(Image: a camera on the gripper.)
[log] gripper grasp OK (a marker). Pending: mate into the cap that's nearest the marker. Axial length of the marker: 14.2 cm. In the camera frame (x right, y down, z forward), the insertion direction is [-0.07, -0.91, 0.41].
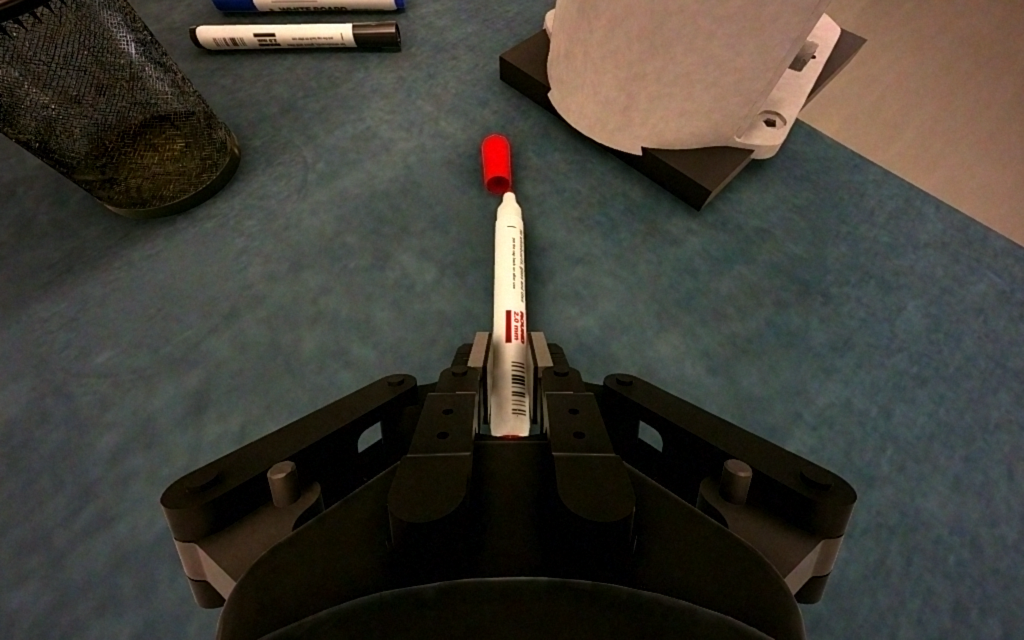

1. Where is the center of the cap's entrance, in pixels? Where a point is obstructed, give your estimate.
(498, 184)

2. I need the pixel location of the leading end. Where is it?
(509, 189)

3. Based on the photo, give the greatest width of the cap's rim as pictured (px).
23

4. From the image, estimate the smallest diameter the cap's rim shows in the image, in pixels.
17

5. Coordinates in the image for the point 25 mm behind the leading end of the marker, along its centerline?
(509, 222)

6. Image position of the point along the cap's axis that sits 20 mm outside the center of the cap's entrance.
(500, 211)

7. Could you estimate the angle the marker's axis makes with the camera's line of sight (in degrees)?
43

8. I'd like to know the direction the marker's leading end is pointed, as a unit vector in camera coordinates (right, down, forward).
[-0.01, -0.88, 0.47]

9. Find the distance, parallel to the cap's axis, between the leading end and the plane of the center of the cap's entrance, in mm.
11.2 mm

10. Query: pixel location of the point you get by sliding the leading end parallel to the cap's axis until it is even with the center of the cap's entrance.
(507, 174)

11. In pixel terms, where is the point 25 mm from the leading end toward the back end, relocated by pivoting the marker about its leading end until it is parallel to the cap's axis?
(512, 224)

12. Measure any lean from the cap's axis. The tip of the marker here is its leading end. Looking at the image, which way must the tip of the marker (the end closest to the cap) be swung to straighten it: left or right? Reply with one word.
left

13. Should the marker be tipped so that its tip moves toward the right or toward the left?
Its tip should move toward the left.

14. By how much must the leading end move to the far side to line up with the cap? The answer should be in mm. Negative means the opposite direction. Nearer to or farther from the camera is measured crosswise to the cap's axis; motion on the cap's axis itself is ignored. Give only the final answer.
7.6

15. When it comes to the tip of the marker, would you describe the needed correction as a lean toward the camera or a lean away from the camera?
Toward

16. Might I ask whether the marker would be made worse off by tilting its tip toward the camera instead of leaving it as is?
No
